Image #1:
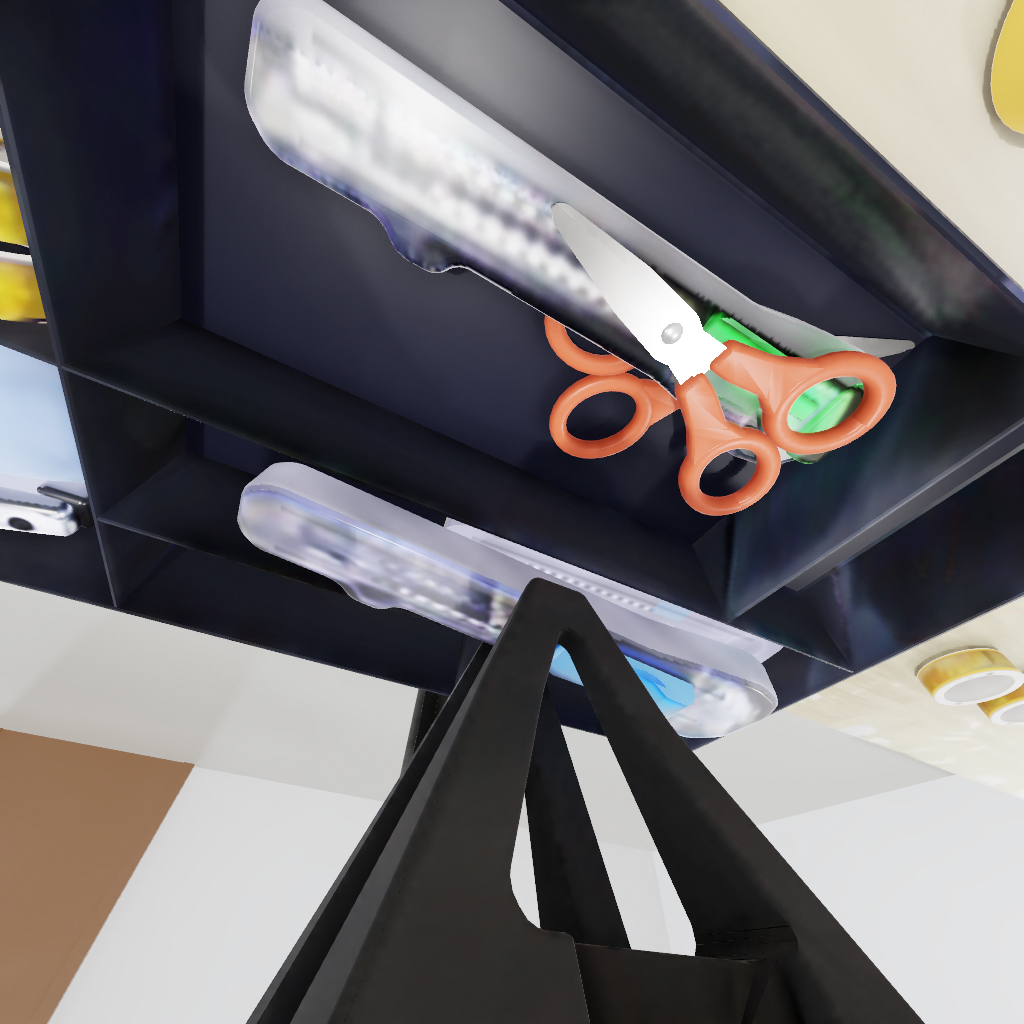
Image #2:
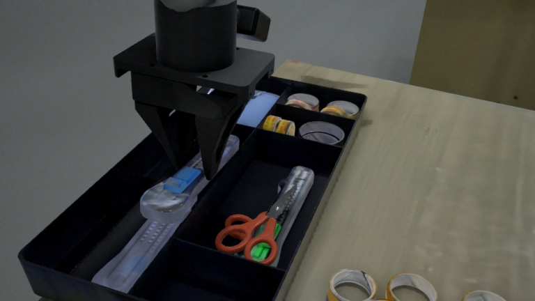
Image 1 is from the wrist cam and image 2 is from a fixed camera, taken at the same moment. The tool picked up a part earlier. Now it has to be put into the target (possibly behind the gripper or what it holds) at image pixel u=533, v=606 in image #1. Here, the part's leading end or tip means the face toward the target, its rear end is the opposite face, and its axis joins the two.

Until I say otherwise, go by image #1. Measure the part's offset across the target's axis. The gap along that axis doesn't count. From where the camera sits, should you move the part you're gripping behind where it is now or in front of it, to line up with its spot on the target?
Behind

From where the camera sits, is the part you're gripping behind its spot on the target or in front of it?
In front

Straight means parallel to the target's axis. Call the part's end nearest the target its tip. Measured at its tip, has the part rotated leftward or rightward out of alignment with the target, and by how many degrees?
Rightward, 5°

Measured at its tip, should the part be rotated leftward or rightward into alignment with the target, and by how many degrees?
Leftward, 5°

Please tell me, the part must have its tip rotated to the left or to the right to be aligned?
To the left.

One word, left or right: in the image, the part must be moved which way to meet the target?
right

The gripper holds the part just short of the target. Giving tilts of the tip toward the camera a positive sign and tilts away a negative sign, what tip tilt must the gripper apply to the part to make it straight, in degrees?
+4°

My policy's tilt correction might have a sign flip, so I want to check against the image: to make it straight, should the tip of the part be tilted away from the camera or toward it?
The tip should be tilted toward the camera.
